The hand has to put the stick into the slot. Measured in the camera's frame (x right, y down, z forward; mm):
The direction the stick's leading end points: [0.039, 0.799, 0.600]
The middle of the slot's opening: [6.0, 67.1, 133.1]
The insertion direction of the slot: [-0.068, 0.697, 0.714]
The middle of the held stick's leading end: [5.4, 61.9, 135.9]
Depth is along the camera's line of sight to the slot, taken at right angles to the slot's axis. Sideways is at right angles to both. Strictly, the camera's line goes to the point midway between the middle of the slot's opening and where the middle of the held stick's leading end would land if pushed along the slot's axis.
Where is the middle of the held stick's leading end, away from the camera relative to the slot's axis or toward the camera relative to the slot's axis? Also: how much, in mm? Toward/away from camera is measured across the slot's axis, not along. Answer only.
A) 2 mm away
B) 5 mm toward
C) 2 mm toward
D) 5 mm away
D

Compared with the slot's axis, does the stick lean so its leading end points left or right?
right

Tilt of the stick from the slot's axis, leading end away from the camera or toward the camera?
toward

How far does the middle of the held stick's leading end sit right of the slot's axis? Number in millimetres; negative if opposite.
-2
